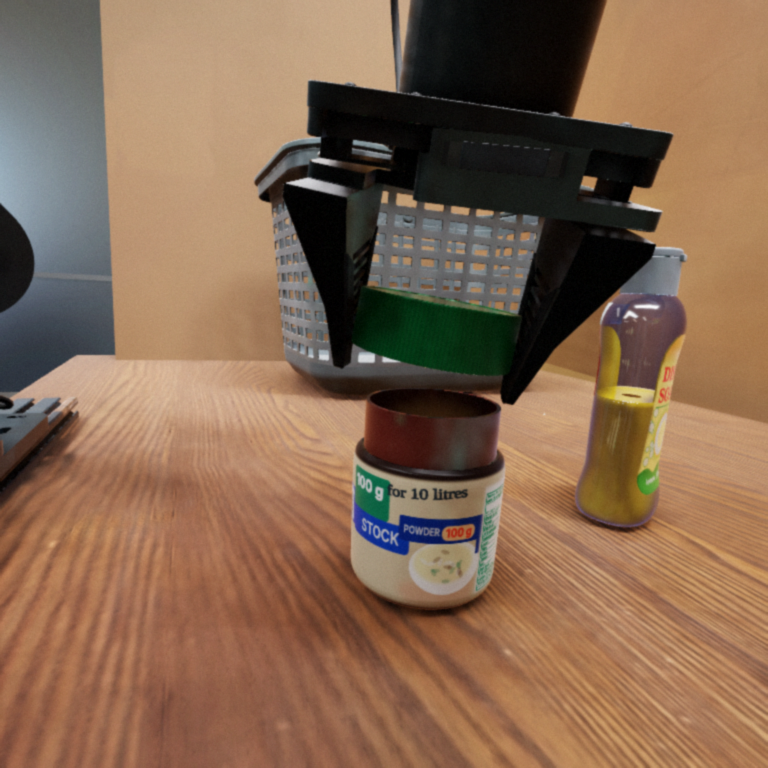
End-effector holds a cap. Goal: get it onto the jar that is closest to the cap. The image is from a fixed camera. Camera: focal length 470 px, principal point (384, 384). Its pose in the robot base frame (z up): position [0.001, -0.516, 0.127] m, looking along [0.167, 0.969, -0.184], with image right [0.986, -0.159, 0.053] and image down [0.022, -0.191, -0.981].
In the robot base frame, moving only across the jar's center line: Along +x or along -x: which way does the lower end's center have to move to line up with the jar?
+x

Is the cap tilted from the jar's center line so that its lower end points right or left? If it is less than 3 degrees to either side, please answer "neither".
left

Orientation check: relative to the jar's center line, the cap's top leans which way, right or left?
right

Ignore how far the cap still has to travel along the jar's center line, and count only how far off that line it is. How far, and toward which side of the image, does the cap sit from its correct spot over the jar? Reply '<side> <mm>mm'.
left 2.7mm

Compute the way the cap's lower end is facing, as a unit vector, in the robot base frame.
[-0.12, 0.07, -0.99]

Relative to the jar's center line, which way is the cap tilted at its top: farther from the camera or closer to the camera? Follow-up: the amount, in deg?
2 degrees closer

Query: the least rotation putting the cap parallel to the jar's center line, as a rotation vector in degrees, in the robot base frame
[-4, -7, 0]

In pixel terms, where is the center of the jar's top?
(432, 401)

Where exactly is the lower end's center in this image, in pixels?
(429, 353)

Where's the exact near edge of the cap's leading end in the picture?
(427, 368)

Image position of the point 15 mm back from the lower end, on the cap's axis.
(437, 319)

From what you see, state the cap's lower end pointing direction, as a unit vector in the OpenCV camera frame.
[-0.18, 0.96, 0.23]

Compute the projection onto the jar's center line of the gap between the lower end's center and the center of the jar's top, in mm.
21.3

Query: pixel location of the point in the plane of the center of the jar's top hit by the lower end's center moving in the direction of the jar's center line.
(426, 402)

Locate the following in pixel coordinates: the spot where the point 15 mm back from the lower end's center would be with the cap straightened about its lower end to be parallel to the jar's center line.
(432, 318)
